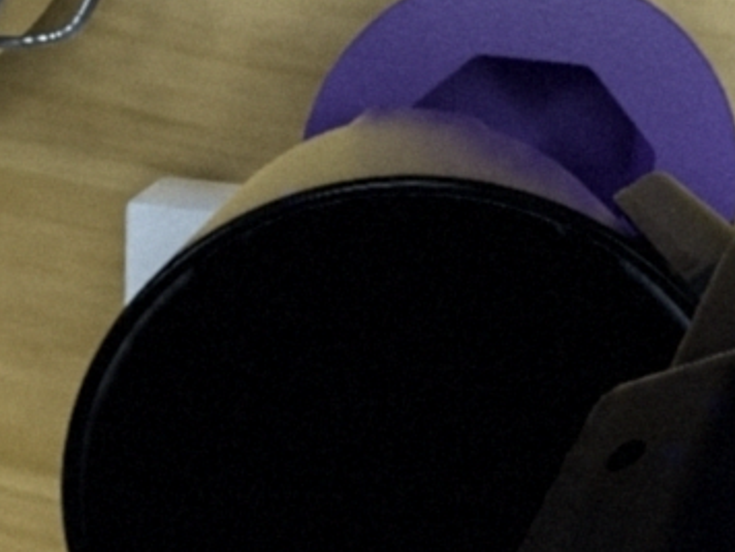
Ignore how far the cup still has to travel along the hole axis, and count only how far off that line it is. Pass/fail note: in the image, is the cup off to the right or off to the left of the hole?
Off to the left
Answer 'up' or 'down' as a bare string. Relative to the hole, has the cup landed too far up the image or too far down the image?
down
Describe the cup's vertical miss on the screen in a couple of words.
Too far down
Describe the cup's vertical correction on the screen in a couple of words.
Move it up
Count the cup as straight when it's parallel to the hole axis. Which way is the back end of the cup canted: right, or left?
It's canted right.
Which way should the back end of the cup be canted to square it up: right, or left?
It should be canted left.
